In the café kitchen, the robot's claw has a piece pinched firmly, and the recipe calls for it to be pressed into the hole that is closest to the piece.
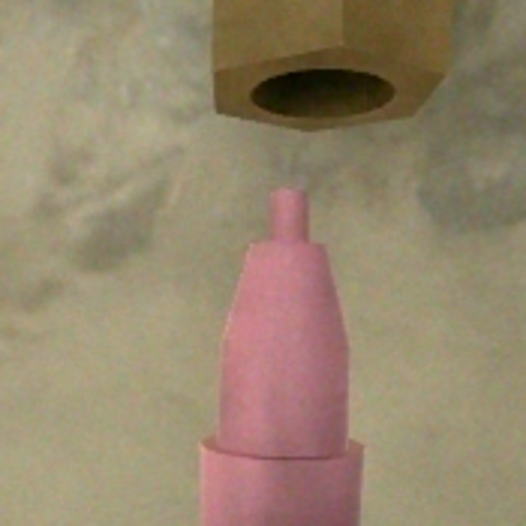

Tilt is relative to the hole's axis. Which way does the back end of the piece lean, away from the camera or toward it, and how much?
Away from the camera, 2.7 degrees.
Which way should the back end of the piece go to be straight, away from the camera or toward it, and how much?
Toward the camera, 2.7 degrees.
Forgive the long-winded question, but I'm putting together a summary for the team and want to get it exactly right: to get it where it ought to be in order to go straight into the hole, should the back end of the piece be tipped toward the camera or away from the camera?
Toward
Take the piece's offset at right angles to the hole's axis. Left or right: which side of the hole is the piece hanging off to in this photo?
left
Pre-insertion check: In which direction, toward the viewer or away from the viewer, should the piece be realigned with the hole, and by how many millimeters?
Away from the viewer, 3 mm
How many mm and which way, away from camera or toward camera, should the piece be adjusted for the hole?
3 mm away from the camera.
